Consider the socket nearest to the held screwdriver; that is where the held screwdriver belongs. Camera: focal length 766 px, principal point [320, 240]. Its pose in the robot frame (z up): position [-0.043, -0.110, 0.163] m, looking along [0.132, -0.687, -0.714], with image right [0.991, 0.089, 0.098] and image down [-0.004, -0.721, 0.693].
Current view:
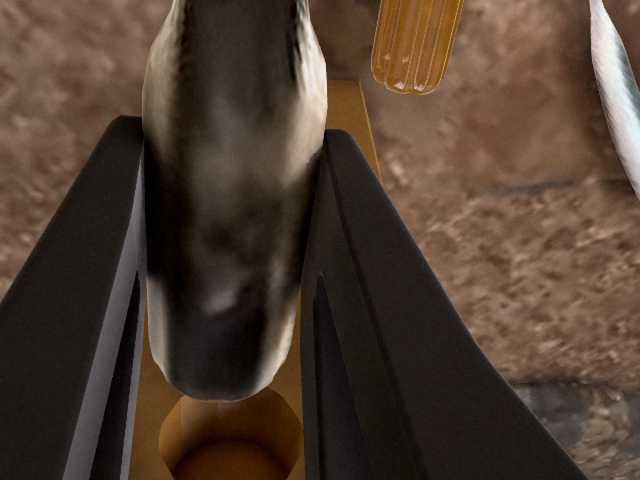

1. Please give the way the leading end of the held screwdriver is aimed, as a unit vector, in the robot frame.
[-0.03, -1.00, 0.00]

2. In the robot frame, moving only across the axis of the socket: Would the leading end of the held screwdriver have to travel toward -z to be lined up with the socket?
no

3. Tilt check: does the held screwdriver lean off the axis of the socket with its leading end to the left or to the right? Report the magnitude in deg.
1° left
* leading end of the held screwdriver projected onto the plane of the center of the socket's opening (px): [217, 433]
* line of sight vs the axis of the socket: 32°
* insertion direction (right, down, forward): [-0.11, 0.72, 0.68]

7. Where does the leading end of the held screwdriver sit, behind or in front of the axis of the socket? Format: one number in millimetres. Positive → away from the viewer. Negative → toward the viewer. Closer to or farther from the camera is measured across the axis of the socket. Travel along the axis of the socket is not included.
+0.5
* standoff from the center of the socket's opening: 17.3 mm

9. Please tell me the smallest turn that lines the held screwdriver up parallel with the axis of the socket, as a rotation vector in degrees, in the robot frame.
[0, 0, 1]

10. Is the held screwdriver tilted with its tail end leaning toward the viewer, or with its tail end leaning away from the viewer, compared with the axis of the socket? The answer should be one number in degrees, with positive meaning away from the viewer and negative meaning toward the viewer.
0

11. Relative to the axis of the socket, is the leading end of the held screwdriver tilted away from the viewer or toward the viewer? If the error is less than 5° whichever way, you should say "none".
none
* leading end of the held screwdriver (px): [219, 362]
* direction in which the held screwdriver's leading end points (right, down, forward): [-0.12, 0.72, 0.68]
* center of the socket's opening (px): [232, 436]
